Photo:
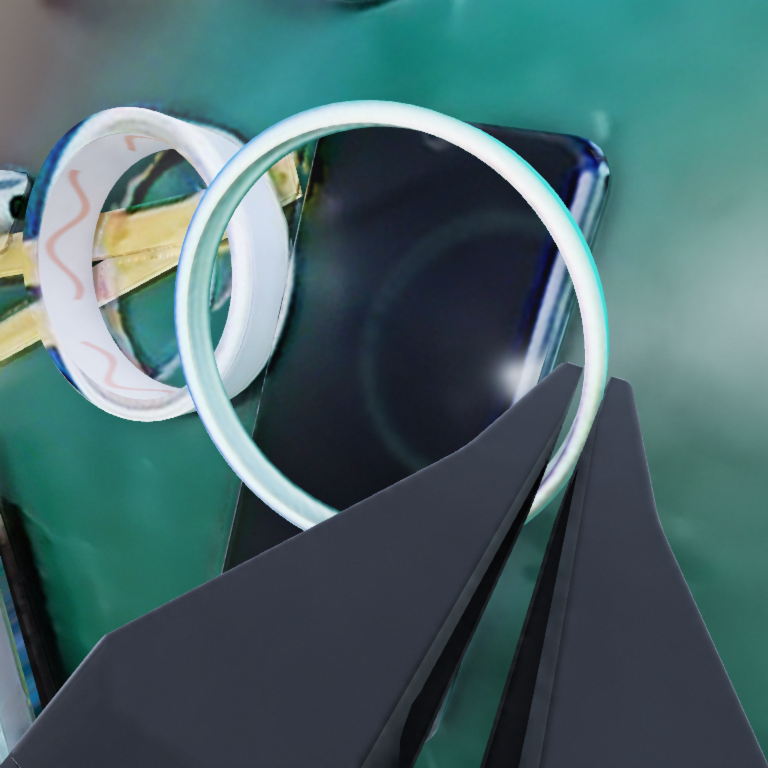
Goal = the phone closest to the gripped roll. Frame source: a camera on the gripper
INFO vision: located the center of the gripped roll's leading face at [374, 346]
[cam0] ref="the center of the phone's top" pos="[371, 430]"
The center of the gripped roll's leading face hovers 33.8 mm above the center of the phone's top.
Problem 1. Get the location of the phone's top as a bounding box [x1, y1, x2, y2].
[208, 102, 618, 764]
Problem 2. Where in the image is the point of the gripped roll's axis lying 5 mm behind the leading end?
[364, 353]
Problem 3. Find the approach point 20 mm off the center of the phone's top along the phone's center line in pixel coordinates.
[330, 442]
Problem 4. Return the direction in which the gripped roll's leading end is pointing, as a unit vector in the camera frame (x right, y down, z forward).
[0.38, -0.29, 0.88]
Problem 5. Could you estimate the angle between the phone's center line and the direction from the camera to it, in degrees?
29
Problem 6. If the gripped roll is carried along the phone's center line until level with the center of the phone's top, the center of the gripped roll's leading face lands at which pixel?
[440, 346]
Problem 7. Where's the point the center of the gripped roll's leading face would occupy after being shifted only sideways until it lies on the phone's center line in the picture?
[294, 451]
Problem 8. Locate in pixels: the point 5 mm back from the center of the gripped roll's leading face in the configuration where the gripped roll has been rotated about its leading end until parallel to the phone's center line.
[362, 346]
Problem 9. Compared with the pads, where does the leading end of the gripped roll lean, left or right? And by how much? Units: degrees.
2 deg left
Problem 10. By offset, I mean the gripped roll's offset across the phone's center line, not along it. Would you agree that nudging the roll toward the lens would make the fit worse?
Yes
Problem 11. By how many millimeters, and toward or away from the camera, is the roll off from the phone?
22.2 mm toward the camera.
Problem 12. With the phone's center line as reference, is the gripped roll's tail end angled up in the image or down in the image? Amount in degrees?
14 deg down
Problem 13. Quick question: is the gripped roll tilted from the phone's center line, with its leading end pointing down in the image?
no
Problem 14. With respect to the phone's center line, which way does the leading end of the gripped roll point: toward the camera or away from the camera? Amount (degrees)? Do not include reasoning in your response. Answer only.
1 deg away
